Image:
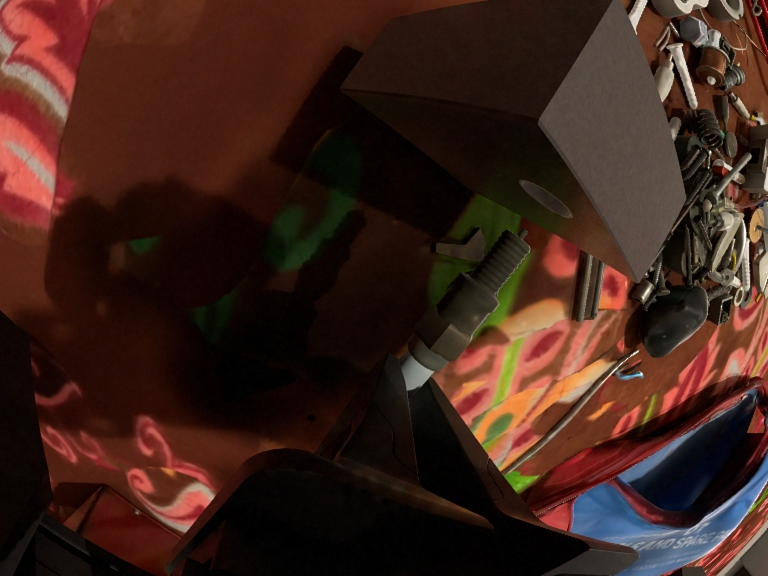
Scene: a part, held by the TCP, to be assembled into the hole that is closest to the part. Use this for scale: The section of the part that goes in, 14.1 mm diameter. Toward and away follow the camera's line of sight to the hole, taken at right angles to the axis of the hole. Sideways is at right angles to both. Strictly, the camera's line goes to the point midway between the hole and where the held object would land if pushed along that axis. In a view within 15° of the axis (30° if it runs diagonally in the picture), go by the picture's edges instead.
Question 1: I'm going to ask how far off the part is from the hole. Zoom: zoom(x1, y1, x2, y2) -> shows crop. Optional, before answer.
zoom(370, 170, 630, 430)
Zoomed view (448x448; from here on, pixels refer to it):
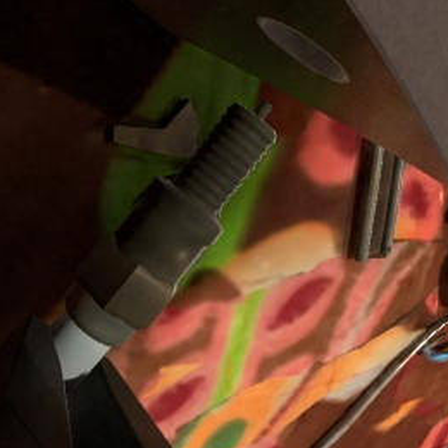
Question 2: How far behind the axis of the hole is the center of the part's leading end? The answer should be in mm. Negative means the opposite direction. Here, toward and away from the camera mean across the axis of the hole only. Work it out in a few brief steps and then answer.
Leading end at (267, 103), hole at (303, 50)
Gap along the axis ≈ 9.4 mm
Pushed straight in, it lands at (299, 55)
Its miss has a component of 6.1 px away from the viewer
Scale that way ≈ 1.36 px/mm
Offset = 6.1 / 1.36 = 4.5 mm
So: +4.5
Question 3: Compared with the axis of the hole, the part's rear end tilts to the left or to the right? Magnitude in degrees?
Left, 3°
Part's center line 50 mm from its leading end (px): (78, 340)
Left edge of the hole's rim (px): (261, 22)
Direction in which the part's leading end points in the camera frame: [0.58, -0.78, -0.22]
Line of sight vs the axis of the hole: 77°
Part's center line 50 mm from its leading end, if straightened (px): (90, 350)
